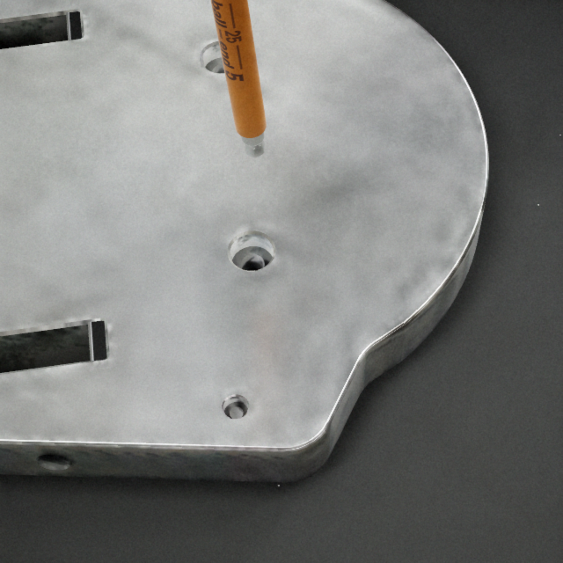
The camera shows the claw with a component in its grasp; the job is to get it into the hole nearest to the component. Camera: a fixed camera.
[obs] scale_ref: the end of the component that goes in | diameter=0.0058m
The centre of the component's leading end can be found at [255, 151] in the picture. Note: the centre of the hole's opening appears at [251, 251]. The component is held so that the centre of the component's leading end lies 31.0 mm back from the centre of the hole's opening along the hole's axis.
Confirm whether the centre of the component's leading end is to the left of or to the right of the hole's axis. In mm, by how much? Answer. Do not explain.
3.2 mm right
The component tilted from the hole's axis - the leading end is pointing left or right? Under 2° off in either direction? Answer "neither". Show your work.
Leading end at [255, 151]
50 mm back along its center line: [233, 23]
If it were straight, that would be at [244, 9]
The difference has a component of 12.0 px left
At about 4.61 px/mm, that's 12.0 / 4.61 = 2.6 mm
Its upper end leans asin(2.6 / 50) = 3° that way, so its leading end points right
So: Right
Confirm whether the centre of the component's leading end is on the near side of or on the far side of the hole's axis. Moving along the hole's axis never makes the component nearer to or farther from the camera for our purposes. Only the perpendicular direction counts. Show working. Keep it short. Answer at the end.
Leading end at [255, 151], hole at [251, 251]
Gap along the axis ≈ 31.0 mm
Pushed straight in, it lands at [260, 221]
Its miss has a component of 28.8 px to the far side
Scale that way ≈ 3.04 px/mm
Offset = 28.8 / 3.04 = 9.5 mm
So: Far side
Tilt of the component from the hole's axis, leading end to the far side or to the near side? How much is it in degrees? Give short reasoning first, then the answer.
If it were straight, the component would be seen about 38° from end-on
It's seen about 34° from end-on
Its upper end leans 38 - 34 = 4° to the near side, so its leading end points to the far side
So: 4° to the far side
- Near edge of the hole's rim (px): [253, 269]
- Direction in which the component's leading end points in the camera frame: [0.08, 0.46, 0.89]
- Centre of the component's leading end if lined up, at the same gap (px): [245, 182]
